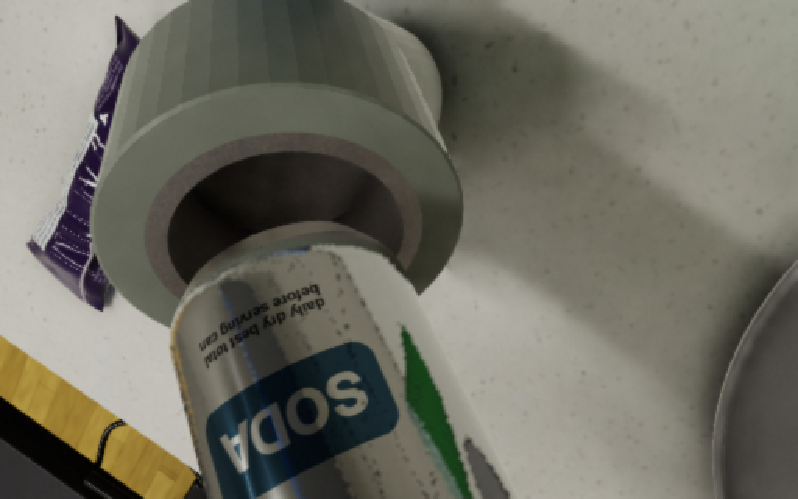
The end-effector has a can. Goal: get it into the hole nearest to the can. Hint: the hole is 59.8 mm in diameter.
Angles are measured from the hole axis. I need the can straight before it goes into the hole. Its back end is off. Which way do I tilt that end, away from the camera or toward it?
Toward the camera.
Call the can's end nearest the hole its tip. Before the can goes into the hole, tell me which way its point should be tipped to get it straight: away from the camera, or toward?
Away
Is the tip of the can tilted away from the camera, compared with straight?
No
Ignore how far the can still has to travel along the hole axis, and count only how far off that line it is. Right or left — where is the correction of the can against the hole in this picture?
Right
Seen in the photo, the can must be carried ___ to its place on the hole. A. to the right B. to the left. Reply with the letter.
A
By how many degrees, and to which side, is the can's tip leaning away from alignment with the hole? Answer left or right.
14 degrees, left
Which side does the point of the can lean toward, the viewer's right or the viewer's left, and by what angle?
The viewer's left, 14°
